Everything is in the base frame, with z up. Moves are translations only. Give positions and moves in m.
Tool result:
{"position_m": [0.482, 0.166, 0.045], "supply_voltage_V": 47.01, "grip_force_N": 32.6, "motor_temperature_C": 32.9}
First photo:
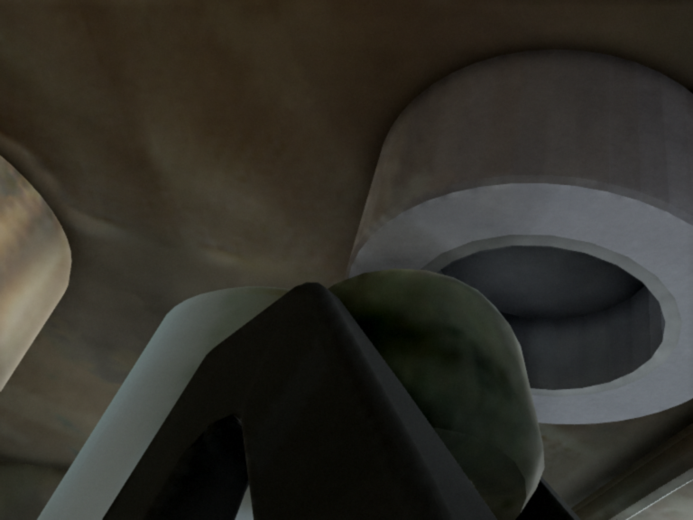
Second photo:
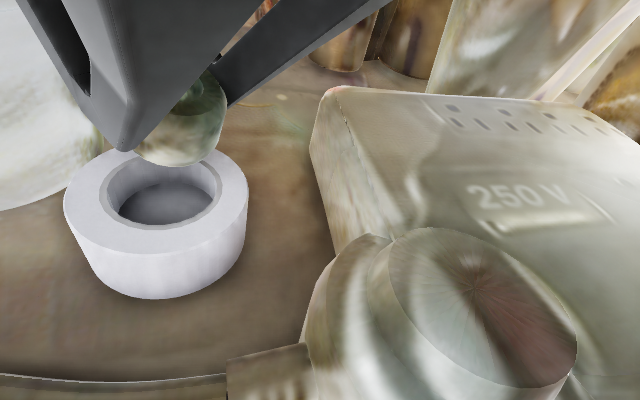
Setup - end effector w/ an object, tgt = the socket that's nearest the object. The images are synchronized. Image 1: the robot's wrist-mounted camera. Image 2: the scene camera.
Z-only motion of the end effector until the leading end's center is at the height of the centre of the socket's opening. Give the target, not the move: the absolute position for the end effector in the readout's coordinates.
[0.482, 0.166, 0.038]
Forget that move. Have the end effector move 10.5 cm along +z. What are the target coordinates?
[0.482, 0.166, 0.150]
